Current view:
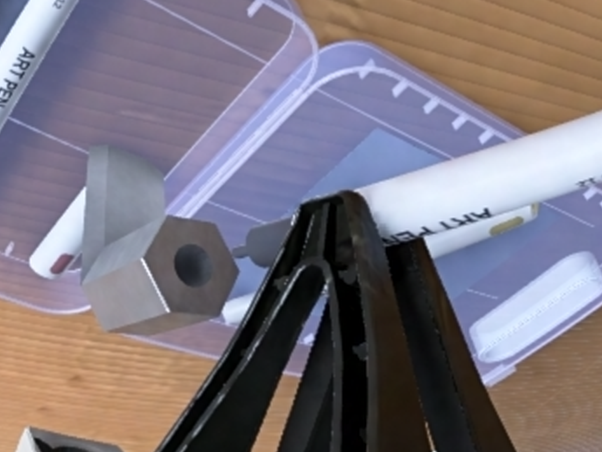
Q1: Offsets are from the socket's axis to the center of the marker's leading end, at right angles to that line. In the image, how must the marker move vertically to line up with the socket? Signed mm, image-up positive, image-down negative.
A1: +0.9 mm
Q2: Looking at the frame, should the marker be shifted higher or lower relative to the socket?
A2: Higher
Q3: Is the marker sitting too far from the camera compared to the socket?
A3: Yes
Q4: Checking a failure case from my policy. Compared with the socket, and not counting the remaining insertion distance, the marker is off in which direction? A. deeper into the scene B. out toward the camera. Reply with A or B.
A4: A
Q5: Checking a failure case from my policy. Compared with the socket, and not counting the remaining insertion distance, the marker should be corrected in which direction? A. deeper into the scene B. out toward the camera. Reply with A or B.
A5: B
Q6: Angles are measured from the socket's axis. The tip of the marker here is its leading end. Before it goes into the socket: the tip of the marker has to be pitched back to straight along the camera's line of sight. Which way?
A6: Away from the lens
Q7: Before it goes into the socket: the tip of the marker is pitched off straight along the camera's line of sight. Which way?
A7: Toward the lens
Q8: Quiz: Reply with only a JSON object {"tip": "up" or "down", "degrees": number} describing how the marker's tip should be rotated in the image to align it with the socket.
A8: {"tip": "down", "degrees": 6}
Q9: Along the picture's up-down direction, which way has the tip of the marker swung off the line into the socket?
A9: Upward
